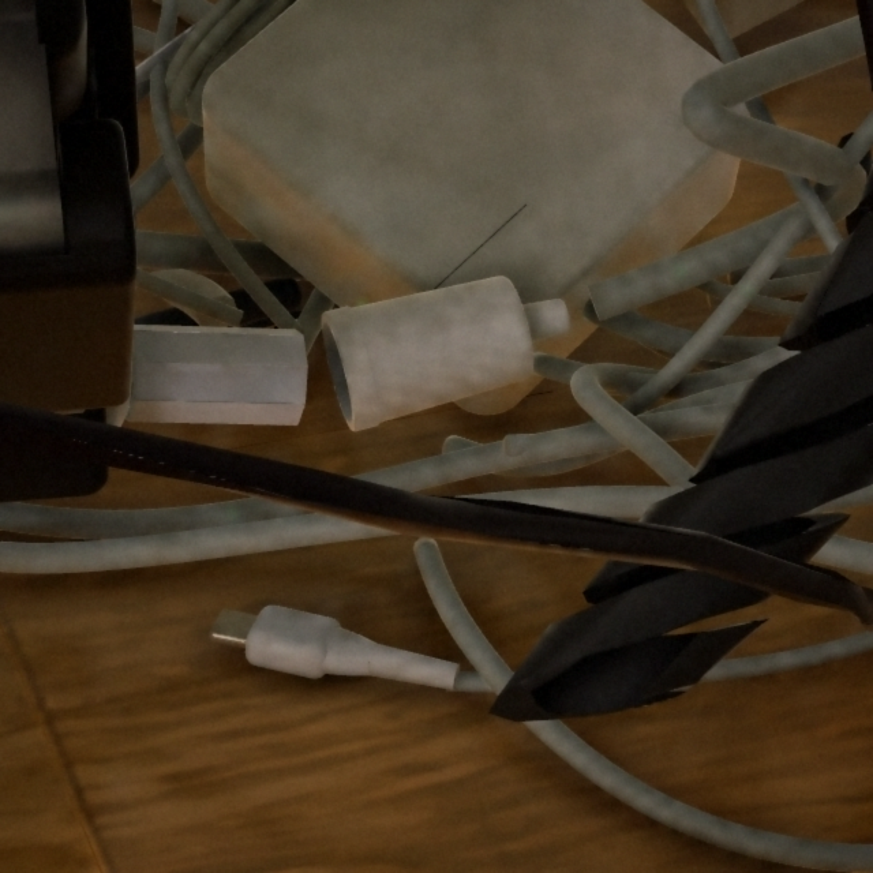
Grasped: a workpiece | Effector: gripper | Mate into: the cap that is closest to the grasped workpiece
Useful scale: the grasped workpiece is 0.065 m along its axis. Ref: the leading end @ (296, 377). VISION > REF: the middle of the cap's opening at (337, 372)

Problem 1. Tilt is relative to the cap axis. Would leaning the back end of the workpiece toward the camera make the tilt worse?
Yes
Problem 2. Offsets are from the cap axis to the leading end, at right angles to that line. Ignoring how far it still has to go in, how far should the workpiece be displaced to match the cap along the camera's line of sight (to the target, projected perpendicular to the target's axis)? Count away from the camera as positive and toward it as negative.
+12.4 mm
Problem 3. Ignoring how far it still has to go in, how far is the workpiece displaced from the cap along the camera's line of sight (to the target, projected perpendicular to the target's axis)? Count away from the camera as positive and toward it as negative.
-12.4 mm
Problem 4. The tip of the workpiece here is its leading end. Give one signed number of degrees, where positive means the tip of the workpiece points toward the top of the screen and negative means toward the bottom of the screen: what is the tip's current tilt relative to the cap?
-15
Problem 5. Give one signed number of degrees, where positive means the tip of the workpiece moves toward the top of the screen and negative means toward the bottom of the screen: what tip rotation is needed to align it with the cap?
15
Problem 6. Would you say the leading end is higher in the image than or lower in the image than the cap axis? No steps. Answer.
higher
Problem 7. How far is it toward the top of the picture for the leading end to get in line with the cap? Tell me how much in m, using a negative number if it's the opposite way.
-0.0009
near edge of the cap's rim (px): (344, 370)
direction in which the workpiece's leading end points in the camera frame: [0.96, 0.02, 0.27]
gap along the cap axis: 0.0079 m
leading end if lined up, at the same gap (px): (289, 384)
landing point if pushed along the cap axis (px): (346, 364)
